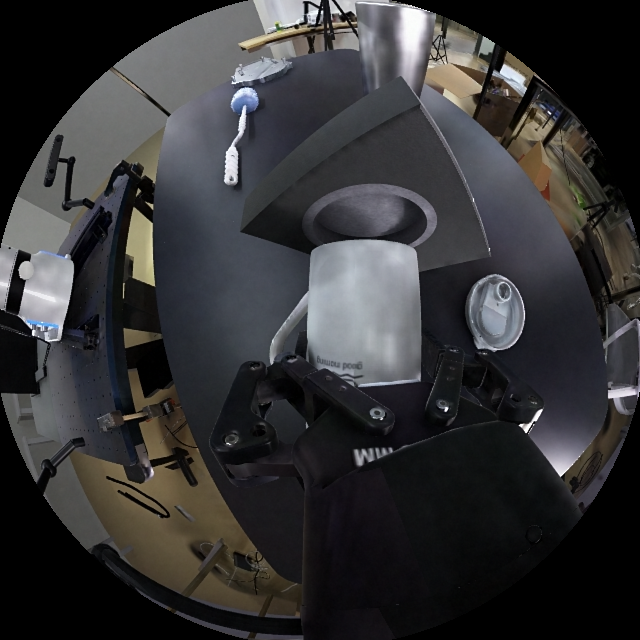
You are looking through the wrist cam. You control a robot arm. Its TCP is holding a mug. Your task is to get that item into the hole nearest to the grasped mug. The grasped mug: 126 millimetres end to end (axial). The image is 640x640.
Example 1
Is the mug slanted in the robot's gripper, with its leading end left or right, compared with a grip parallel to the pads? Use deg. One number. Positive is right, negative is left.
0
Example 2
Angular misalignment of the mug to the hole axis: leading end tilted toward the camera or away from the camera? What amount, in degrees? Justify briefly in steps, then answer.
If it were straight, the mug would be seen about 65° from end-on
It's seen about 79° from end-on
Its tail end leans 79 - 65 = 14° away from the camera, so its leading end points toward the camera
Answer: 14° toward
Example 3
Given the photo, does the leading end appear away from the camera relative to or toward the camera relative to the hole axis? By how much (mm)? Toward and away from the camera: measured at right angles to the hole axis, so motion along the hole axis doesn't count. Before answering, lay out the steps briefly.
Leading end at (364, 251), hole at (371, 229)
Gap along the axis ≈ 9.9 mm
Pushed straight in, it lands at (363, 238)
Its miss has a component of 8.6 px away from the camera
Scale that way ≈ 0.73 px/mm
Offset = 8.6 / 0.73 = 11.8 mm
Answer: 11.8 mm away
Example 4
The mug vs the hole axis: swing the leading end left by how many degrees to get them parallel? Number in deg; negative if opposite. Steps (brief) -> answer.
Leading end at (364, 251)
50 mm back along its center line: (365, 325)
If it were straight, that would be at (368, 325)
The difference has a component of 3.3 px left
At about 1.54 px/mm, that's 3.3 / 1.54 = 2.1 mm
Its tail end leans asin(2.1 / 50) = 2° that way, so its leading end points right
Answer: 2
